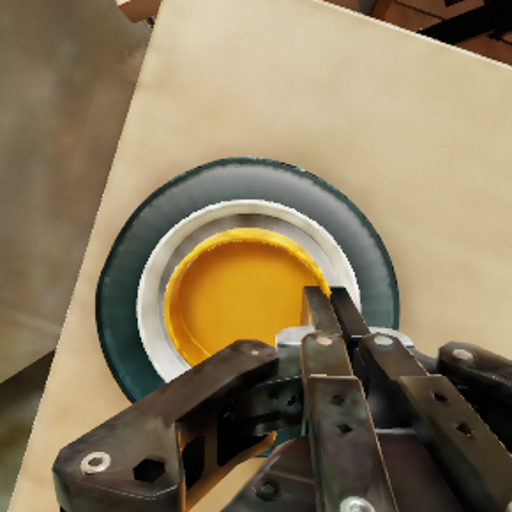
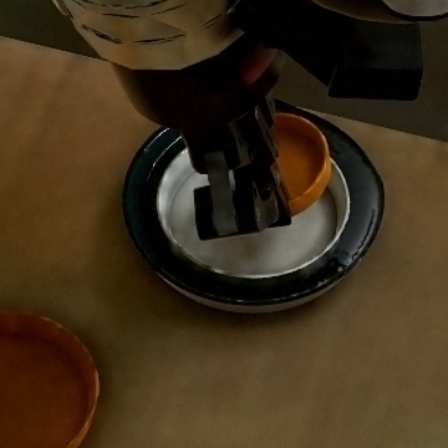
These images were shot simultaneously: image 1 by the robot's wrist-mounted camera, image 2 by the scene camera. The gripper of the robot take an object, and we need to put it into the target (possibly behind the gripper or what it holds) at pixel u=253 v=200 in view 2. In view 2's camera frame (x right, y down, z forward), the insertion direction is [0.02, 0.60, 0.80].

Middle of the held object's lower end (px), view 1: (249, 303)
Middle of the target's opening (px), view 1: (246, 312)
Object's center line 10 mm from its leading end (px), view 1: (247, 314)
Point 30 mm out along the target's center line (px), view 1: (242, 331)
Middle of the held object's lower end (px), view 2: (272, 175)
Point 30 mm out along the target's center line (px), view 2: (253, 163)
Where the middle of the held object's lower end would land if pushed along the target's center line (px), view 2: (271, 204)
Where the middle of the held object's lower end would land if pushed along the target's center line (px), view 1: (252, 291)
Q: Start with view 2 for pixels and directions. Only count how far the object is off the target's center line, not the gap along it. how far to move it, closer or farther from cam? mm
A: farther, 2.0 mm
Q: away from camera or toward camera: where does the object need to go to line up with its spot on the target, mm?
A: away from camera, 2.0 mm
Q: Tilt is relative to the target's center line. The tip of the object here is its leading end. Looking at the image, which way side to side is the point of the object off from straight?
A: Right
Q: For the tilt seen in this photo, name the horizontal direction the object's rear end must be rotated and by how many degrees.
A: Right, 13°
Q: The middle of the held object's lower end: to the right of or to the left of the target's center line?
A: Right
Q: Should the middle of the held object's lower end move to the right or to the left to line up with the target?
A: Left
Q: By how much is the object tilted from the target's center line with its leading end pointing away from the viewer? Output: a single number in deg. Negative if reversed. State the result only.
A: -1
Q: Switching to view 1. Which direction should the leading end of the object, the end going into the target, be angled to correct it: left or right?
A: left
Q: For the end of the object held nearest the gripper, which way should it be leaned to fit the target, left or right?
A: right
